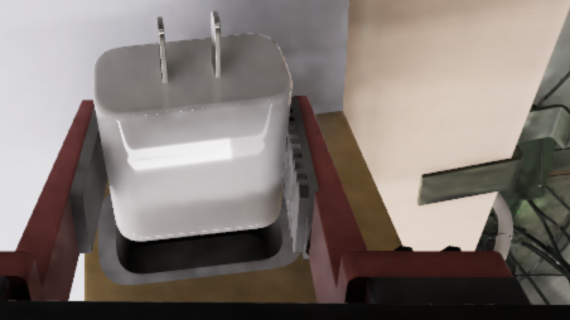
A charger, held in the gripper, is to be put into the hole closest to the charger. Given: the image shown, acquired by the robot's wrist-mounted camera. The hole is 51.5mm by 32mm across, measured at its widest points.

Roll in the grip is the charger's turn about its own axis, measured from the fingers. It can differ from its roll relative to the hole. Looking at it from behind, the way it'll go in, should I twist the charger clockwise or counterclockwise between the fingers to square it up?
clockwise
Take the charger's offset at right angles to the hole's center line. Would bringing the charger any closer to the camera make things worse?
Yes
